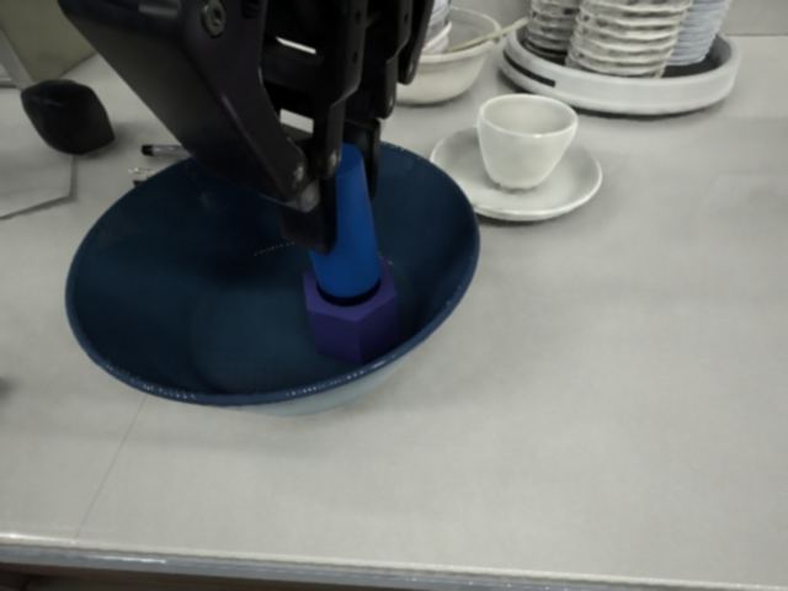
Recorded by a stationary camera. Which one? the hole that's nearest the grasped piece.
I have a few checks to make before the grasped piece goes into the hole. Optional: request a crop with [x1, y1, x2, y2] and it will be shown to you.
[280, 190, 420, 330]
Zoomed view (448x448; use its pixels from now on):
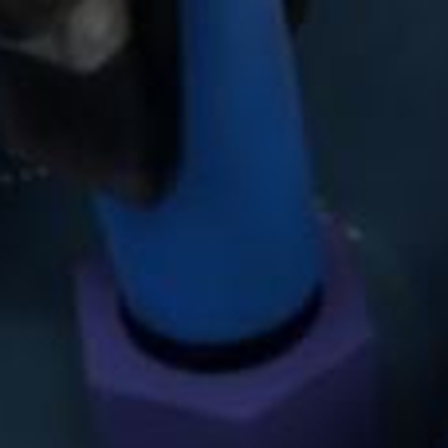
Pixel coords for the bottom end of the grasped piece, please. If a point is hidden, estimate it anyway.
[224, 273]
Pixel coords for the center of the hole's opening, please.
[221, 296]
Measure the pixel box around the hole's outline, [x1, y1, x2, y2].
[118, 226, 323, 373]
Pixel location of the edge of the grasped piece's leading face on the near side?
[233, 343]
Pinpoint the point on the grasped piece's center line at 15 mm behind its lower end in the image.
[206, 195]
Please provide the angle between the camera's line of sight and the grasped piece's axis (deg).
48°
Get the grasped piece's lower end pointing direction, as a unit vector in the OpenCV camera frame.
[0.10, 0.69, 0.71]
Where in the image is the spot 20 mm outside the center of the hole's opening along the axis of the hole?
[206, 195]
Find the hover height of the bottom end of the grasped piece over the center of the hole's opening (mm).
2 mm
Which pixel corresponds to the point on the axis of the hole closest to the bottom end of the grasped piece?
[219, 285]
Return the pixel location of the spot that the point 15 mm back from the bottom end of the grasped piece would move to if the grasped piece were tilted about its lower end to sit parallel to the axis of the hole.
[213, 197]
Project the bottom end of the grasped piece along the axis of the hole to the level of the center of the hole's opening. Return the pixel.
[225, 284]
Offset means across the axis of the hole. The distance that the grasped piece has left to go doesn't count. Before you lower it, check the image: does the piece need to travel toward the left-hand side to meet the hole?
Yes
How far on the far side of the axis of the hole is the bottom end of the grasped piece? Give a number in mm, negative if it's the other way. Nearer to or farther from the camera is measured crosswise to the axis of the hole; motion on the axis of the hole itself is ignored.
2
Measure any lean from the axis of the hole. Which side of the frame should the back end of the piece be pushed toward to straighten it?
Right
